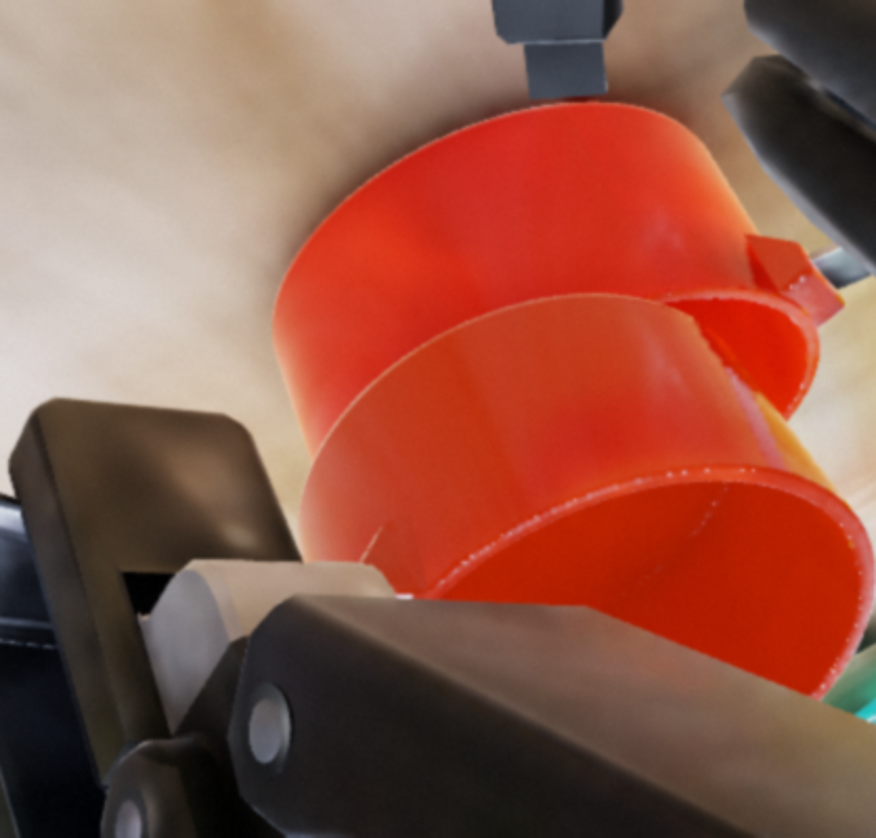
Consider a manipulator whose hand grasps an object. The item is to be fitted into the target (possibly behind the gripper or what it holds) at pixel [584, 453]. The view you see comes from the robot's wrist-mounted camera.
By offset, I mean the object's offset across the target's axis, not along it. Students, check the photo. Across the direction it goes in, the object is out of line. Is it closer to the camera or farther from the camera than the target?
Closer
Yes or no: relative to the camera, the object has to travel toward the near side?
No
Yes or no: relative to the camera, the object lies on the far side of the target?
No
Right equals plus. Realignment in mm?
8 mm
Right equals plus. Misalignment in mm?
-8 mm
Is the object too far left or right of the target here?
left
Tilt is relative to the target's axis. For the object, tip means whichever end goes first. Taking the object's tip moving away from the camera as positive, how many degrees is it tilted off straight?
17°
